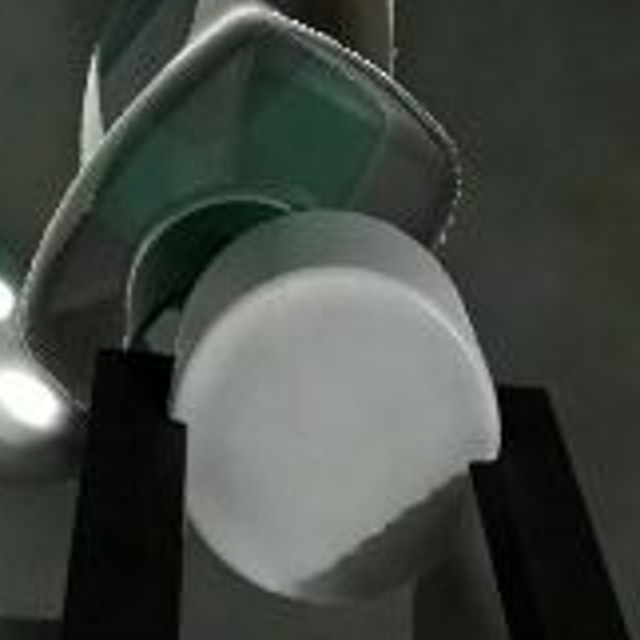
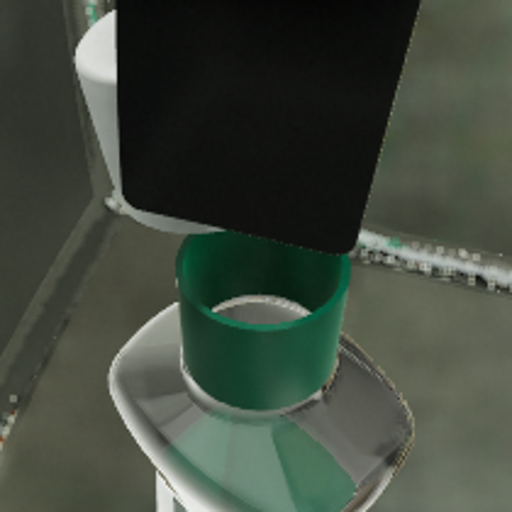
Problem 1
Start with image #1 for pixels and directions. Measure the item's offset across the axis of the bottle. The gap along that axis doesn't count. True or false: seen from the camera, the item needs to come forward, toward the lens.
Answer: False

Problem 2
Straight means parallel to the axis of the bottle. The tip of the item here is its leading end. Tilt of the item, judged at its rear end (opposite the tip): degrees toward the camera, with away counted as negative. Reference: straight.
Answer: 10°

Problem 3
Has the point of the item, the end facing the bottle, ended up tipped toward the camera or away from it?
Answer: Away from it

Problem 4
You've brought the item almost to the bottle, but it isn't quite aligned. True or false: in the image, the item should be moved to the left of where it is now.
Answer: True

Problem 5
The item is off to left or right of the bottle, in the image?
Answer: Right

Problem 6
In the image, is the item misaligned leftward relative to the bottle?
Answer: No
